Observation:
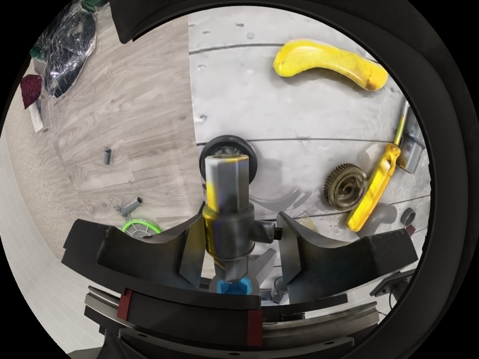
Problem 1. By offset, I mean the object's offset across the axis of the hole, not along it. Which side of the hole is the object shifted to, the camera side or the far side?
The camera side, 2.8 mm.
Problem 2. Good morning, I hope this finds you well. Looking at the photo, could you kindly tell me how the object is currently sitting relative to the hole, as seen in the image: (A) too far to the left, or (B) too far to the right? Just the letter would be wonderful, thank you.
A
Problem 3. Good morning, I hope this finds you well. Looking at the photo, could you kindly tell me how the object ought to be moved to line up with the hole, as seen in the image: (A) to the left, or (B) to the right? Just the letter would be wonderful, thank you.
B
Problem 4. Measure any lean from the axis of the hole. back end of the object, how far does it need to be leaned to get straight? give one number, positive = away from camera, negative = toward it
-9°
